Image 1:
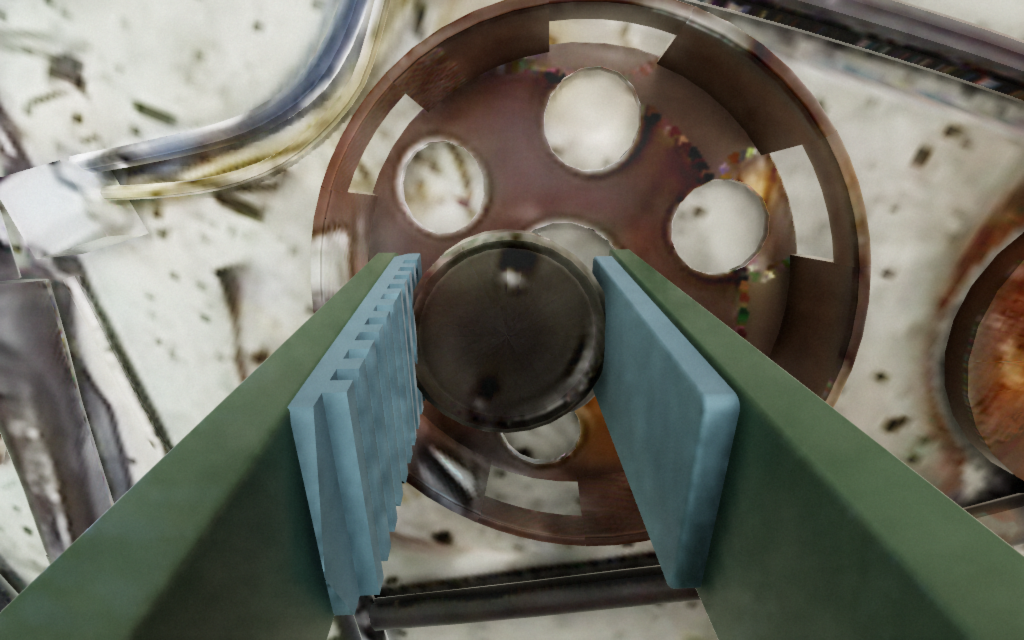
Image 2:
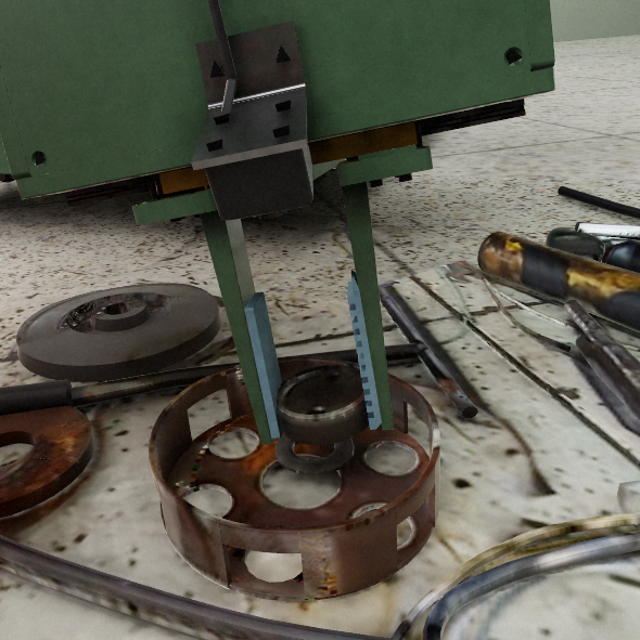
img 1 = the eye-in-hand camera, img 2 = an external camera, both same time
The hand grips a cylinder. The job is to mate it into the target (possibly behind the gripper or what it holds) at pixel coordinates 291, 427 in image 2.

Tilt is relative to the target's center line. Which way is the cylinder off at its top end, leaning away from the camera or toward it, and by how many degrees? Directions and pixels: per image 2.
Away from the camera, 2°
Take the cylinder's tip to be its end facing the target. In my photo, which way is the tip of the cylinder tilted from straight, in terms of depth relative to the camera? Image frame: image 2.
Toward the camera
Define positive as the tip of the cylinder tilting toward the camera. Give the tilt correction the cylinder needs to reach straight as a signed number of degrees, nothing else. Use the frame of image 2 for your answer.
-2
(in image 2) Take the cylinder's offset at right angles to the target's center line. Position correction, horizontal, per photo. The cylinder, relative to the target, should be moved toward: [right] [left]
Left
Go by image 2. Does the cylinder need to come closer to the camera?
Yes.
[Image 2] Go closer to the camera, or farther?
Closer.
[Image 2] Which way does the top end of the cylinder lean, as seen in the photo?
Left
